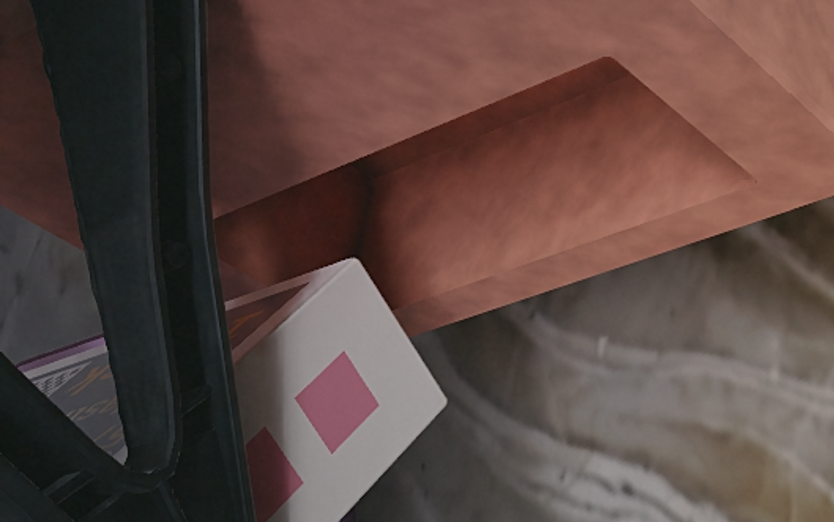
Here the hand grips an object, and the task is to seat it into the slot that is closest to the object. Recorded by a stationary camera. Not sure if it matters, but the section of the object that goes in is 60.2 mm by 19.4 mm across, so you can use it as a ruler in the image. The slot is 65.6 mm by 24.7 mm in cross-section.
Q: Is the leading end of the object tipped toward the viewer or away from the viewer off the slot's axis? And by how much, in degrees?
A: Away, 19.0°

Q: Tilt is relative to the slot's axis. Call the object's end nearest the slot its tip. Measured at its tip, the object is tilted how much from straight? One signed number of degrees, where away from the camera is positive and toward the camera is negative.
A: +19.0°

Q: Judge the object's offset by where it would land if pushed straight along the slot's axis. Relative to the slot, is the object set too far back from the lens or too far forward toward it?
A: Too far back from the lens, 28.0 mm.

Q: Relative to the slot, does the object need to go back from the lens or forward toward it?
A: Forward toward the lens, 28.0 mm.

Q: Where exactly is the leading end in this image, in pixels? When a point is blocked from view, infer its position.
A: (224, 385)

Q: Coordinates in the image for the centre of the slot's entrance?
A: (456, 209)

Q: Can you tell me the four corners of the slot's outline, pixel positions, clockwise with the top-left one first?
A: (177, 234), (609, 54), (760, 182), (338, 329)

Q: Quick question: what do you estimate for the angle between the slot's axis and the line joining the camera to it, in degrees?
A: 57.9°

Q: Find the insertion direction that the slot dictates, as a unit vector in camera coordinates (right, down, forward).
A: [0.07, -0.87, 0.49]

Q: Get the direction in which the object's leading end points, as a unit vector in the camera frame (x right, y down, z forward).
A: [0.36, -0.53, 0.77]

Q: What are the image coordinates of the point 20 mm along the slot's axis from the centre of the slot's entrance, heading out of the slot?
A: (425, 367)

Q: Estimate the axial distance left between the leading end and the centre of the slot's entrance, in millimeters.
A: 13.5 mm

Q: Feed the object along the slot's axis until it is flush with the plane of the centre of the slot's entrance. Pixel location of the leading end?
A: (249, 287)
